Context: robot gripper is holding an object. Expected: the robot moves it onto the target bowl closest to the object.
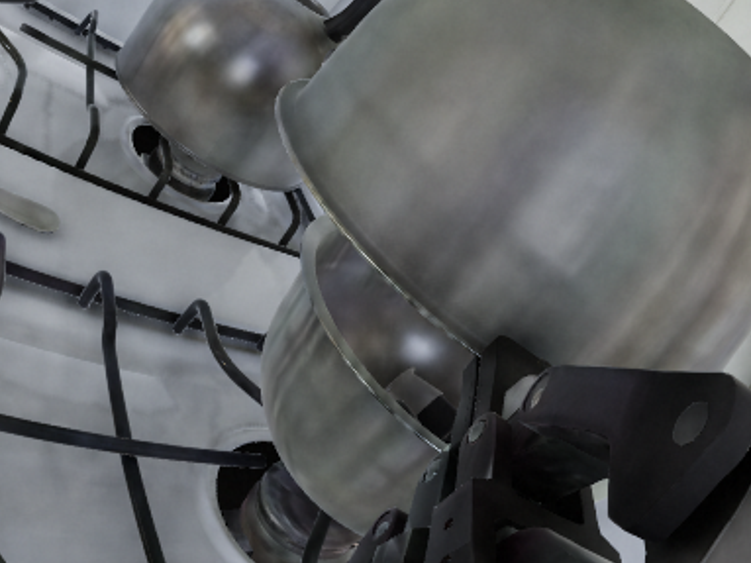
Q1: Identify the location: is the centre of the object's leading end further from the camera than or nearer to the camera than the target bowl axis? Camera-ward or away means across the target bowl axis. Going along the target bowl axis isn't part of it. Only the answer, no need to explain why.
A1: Nearer

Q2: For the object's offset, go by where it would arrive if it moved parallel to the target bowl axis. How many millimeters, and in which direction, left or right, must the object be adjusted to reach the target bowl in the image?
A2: 19.8 mm, right

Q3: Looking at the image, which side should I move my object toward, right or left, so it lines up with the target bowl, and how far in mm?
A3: Right, 19.8 mm

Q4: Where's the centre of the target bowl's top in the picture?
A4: [475, 343]

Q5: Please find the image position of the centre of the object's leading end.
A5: [500, 244]

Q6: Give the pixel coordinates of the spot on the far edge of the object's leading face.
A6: [536, 212]

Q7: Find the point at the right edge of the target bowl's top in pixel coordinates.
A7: [626, 464]

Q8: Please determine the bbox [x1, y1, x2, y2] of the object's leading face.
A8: [273, 82, 698, 442]

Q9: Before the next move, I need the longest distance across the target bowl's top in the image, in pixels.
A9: 404

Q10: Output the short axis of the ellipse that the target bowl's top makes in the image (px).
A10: 163

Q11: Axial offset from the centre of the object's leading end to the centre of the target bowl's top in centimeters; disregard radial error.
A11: 4.46 cm

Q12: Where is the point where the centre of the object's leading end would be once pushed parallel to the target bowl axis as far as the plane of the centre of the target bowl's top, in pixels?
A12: [434, 320]
